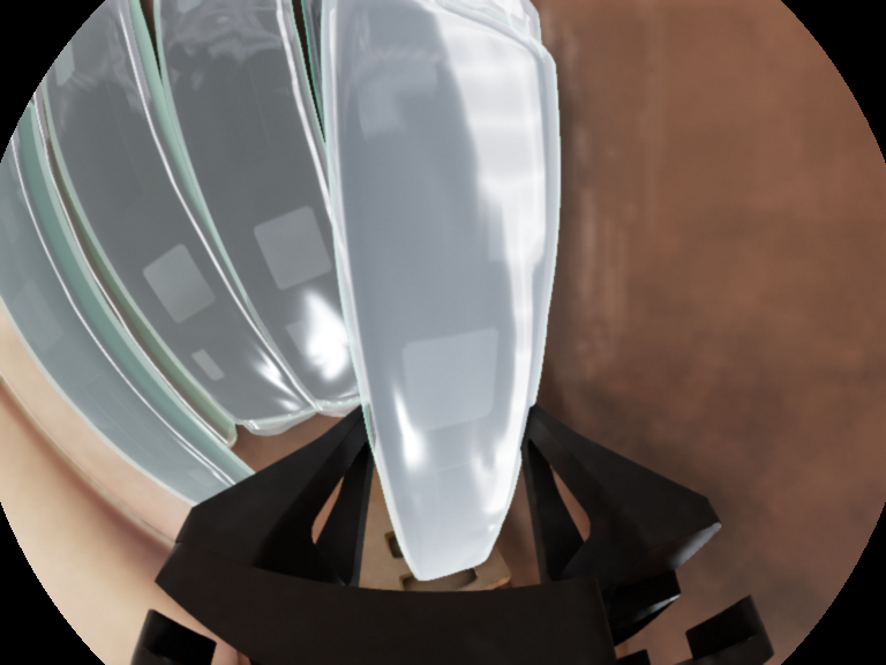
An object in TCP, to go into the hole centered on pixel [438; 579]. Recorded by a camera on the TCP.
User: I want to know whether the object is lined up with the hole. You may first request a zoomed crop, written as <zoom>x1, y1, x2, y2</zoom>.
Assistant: <zoom>240, 315, 590, 665</zoom>
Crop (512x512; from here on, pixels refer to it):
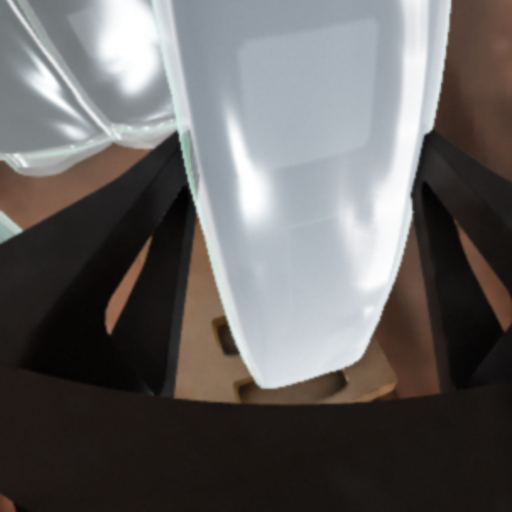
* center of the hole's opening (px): (290, 386)
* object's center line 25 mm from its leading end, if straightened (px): (301, 345)
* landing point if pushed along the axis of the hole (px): (308, 364)
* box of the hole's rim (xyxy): [232, 348, 347, 420]

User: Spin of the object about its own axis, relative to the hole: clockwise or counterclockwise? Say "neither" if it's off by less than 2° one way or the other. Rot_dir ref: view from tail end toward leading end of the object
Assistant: neither

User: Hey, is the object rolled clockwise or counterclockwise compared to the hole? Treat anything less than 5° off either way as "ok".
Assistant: ok
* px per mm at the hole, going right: 2.1

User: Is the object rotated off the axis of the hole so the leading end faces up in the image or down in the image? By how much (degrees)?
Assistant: 8° down

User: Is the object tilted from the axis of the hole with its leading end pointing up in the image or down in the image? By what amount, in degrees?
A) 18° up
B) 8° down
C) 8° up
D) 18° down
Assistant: B

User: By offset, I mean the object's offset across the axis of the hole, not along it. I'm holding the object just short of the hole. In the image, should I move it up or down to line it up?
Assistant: down

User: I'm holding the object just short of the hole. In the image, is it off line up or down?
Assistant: up

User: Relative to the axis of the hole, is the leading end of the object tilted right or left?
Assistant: left

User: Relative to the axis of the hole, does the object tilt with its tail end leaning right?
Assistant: yes
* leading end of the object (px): (306, 358)

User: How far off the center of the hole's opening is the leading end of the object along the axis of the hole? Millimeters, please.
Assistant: Unclear from nearly end-on: probably 0 to 20 mm. A look from the side would settle it.
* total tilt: 9°
